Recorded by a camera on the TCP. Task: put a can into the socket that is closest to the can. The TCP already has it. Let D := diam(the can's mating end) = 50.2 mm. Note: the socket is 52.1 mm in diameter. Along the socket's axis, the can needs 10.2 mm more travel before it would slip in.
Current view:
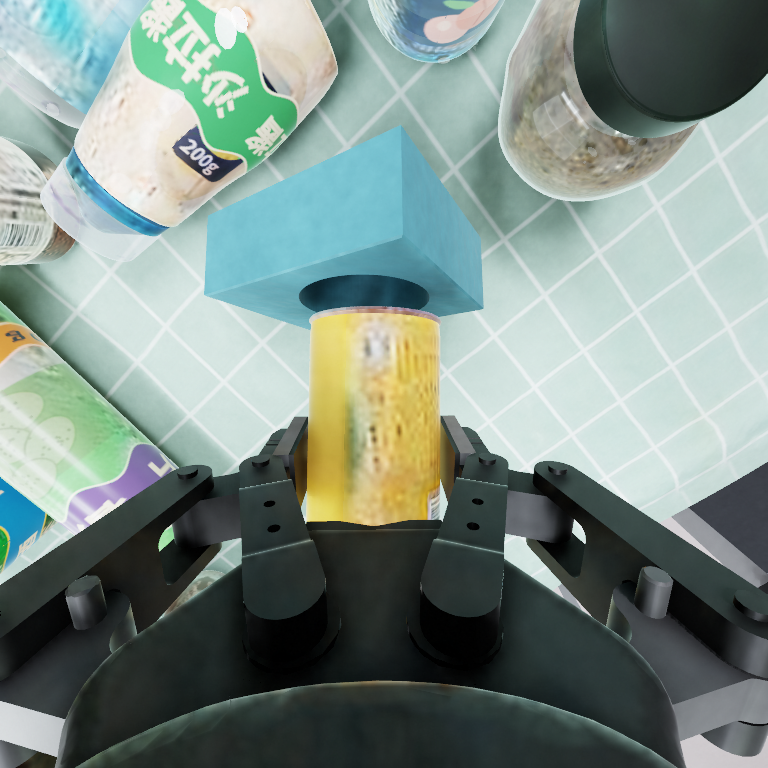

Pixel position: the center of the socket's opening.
(364, 300)
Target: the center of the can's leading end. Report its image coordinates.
(375, 320)
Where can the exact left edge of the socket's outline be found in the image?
(299, 300)
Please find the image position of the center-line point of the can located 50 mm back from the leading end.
(374, 451)
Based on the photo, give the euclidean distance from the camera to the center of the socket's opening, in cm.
16.0 cm
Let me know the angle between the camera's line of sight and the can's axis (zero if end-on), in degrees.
79°
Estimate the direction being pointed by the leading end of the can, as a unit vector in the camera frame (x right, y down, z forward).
[0.01, -1.00, 0.03]
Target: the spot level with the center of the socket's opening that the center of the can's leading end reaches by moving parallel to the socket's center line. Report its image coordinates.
(375, 295)
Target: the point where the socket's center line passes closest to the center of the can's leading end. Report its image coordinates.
(364, 325)
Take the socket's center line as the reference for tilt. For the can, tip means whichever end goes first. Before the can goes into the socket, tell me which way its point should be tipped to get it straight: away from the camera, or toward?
Away
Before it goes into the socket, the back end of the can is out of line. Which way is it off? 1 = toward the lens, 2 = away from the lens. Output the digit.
2
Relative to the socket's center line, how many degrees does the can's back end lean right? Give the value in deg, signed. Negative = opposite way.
-1
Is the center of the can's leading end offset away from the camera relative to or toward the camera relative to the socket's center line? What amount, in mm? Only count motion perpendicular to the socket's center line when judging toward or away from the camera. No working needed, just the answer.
Toward, 6.2 mm
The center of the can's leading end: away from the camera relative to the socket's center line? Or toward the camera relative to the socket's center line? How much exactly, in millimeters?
Toward, 6.2 mm
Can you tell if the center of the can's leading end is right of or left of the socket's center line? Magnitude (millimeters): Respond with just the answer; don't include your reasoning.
Right, 4.3 mm
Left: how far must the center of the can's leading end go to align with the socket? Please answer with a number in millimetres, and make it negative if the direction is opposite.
4.3
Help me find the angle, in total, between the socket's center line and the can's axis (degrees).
6°
